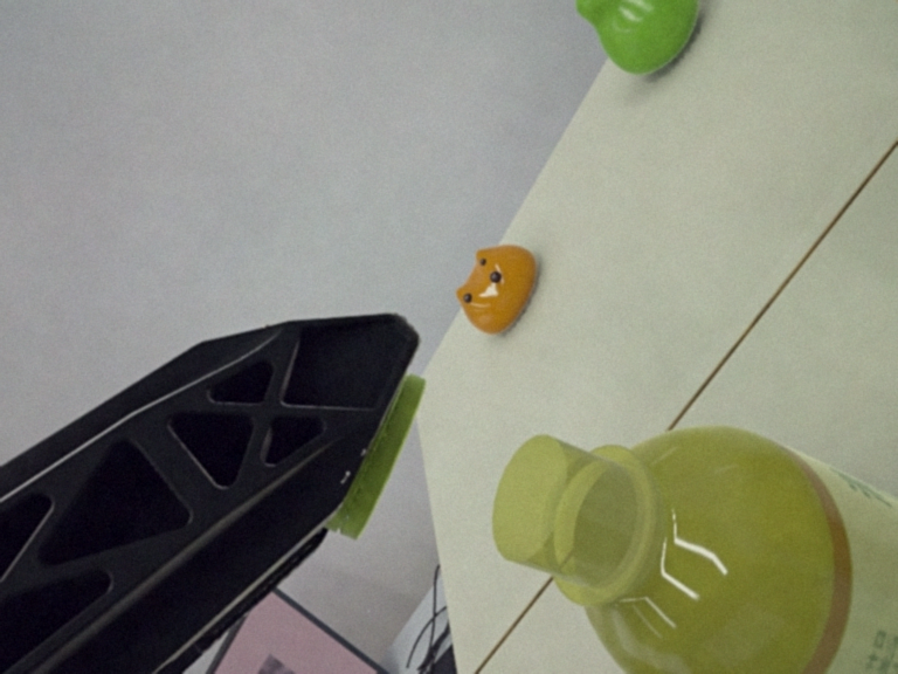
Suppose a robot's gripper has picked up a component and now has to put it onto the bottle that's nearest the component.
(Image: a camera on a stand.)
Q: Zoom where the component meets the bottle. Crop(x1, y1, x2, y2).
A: crop(300, 294, 680, 674)
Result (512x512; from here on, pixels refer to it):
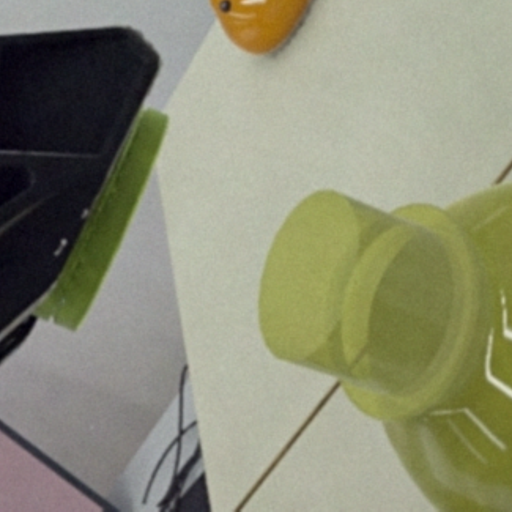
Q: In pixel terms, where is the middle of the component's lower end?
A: (124, 221)
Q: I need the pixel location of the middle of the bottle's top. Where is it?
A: (304, 272)
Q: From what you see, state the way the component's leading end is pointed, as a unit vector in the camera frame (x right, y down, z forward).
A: [0.91, 0.41, 0.05]
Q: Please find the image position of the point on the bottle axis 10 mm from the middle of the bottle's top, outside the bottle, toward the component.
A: (243, 249)
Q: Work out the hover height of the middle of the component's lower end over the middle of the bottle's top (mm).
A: 27 mm
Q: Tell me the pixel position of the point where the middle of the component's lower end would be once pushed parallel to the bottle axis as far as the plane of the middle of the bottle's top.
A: (300, 283)
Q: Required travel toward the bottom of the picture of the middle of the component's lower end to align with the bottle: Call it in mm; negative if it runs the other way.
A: -2
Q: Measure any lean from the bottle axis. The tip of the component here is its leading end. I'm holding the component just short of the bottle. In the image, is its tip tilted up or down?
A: Down
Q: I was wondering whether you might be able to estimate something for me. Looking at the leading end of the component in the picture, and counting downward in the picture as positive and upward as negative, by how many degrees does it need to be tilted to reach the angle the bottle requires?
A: -4°
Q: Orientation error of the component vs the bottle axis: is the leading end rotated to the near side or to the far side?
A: Near side
